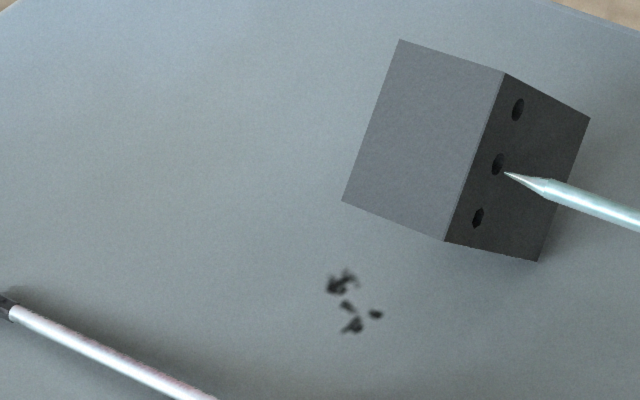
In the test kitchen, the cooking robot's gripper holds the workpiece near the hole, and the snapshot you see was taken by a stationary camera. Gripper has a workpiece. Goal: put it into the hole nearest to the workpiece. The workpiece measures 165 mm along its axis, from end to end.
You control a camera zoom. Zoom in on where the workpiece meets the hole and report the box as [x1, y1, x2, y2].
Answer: [470, 120, 590, 240]
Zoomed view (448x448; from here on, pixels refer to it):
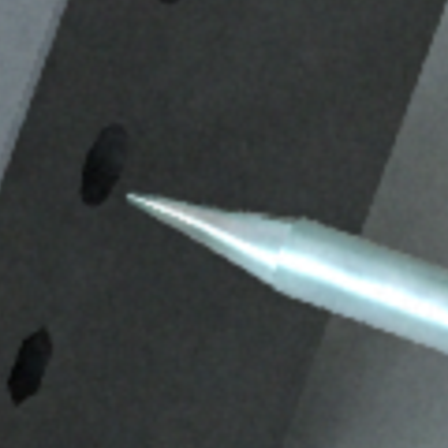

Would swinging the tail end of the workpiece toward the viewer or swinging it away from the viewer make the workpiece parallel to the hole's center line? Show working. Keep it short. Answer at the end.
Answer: If it were straight, the workpiece would be seen about 66° from end-on
It's seen about 71° from end-on
Its tail end leans 71 - 66 = 5° away from the viewer, so its leading end points toward the viewer
Answer: toward

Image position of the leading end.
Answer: (138, 199)

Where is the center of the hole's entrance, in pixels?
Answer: (104, 164)

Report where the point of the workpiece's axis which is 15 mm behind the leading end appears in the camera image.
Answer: (321, 265)

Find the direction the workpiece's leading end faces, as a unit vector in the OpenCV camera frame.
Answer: [-0.84, -0.33, 0.44]

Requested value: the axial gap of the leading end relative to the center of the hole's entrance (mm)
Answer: 3.4

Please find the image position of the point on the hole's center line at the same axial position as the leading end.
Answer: (144, 179)

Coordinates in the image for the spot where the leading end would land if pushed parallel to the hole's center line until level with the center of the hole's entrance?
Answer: (98, 185)

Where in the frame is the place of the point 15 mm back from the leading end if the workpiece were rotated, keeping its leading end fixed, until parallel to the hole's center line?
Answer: (316, 263)
